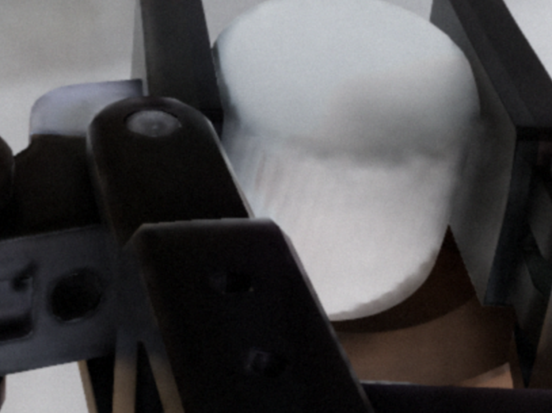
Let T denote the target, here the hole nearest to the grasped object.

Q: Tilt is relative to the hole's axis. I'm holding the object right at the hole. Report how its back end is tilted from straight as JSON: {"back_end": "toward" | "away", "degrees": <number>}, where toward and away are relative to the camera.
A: {"back_end": "toward", "degrees": 7}
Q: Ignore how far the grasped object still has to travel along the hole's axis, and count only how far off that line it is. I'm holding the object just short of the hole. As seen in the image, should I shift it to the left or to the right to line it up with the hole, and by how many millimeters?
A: To the right, 6.5 mm
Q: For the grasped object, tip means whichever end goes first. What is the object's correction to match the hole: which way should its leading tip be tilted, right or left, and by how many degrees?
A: Right, 14 degrees
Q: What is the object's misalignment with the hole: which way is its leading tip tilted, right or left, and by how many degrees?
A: Left, 14 degrees
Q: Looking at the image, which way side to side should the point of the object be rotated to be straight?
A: Right
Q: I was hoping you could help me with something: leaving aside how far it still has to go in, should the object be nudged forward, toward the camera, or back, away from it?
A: back
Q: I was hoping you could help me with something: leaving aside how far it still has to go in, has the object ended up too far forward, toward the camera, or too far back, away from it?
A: forward
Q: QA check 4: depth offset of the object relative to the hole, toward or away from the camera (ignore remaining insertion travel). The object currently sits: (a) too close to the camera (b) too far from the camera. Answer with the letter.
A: a
